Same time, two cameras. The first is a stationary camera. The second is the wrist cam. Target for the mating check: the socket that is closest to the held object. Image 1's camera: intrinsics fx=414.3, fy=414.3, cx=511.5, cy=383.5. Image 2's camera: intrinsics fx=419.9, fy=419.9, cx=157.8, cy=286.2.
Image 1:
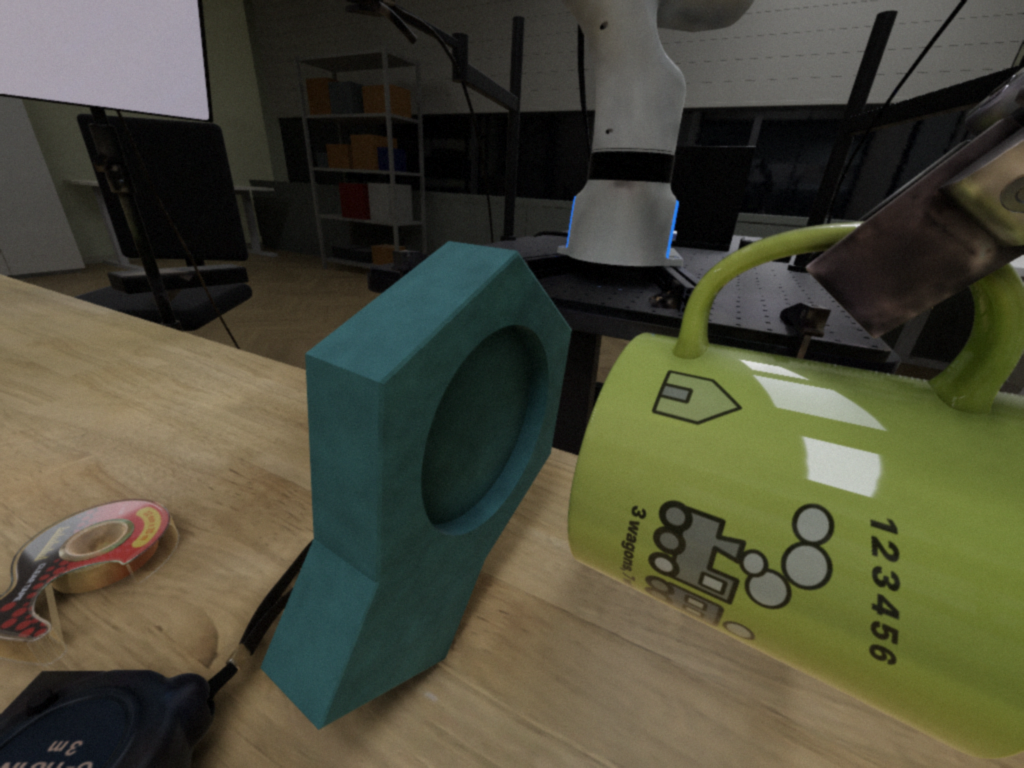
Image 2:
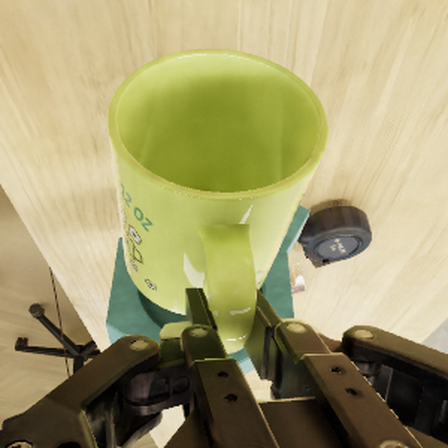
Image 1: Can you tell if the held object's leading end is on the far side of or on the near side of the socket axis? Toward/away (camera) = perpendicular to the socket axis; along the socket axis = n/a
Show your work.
Image 1: leading end at [617, 446], socket at [497, 431]
Image 2: leading end at [196, 251], socket at [201, 282]
Let g be the gap along the axis, d the offset away from image 1's camera, and s the offset downward in image 1
s ≈ -10.9 mm
In image 1 it looks 42.9 mm out along the axis: 0.89 g + 0.46 d + 0.02 s = 42.9
In image 2 it looks -5.4 mm across the axis (right is positive): -0.93 d + 0.36 s = -5.4
Solving: g = 47.6 mm, d = 1.6 mm
=> Far side
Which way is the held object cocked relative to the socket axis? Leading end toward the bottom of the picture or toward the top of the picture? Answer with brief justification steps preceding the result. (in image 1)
Leading end at [617, 446]
50 mm back along its center line: [774, 497]
If it were straight, that would be at [773, 501]
The difference has a component of 4.5 px toward the top of the picture
At about 3.26 px/mm, that's 4.5 / 3.26 = 1.4 mm
Its tail end leans asin(1.4 / 50) = 2° that way, so its leading end points toward the bottom of the picture
=> Down
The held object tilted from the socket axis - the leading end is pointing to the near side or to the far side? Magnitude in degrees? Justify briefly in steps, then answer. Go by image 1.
If it were straight, the held object would be seen about 78° from end-on
It's seen about 77° from end-on
Its tail end leans 78 - 77 = 1° to the near side, so its leading end points to the far side
=> 1 degree to the far side
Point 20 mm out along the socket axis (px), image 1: [539, 448]
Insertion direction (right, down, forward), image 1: [-0.84, -0.27, 0.47]
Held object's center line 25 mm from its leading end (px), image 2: [200, 225]
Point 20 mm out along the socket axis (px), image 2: [203, 266]
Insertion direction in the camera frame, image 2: [0.01, 0.52, 0.85]
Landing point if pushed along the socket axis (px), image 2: [191, 293]
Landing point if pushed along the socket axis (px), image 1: [508, 407]
